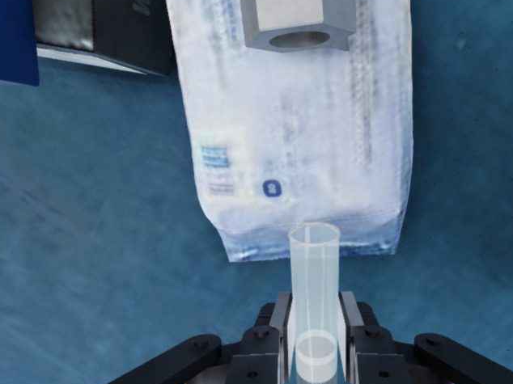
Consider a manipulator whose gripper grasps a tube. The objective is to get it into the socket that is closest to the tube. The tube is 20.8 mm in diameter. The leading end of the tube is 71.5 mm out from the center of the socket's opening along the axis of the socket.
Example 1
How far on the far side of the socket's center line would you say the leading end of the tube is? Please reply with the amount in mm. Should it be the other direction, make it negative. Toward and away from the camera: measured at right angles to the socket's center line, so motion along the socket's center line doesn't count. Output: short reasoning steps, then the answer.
Leading end at (314, 231), socket at (299, 40)
Gap along the axis ≈ 71.5 mm
Pushed straight in, it lands at (298, 33)
Its miss has a component of 6.7 px towards the camera
Scale that way ≈ 0.74 px/mm
Offset = 6.7 / 0.74 = 9.1 mm
Answer: -9.1
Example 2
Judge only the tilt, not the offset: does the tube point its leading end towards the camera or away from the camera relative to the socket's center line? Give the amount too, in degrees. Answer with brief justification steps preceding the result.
If it were straight, the tube would be seen about 107° from end-on
It's seen about 115° from end-on
Its tail end leans 115 - 107 = 8° away from the camera, so its leading end points towards the camera
Answer: Towards, 8°
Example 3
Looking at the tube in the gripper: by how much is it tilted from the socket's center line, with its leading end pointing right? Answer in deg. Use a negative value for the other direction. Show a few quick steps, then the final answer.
Leading end at (314, 231)
50 mm back along its center line: (315, 330)
If it were straight, that would be at (323, 340)
The difference has a component of 6.4 px left
At about 2.23 px/mm, that's 6.4 / 2.23 = 2.9 mm
Its tail end leans asin(2.9 / 50) = 3° that way, so its leading end points right
Answer: 3
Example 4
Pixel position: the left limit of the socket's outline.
(269, 43)
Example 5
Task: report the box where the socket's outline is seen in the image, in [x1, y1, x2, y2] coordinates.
[268, 31, 330, 47]
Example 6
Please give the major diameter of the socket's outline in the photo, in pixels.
62 px
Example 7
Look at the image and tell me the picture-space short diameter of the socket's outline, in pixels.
16 px
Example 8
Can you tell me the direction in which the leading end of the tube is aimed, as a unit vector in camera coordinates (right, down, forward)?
[-0.03, -0.92, -0.40]
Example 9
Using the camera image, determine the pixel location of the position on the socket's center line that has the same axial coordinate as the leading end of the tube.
(314, 225)
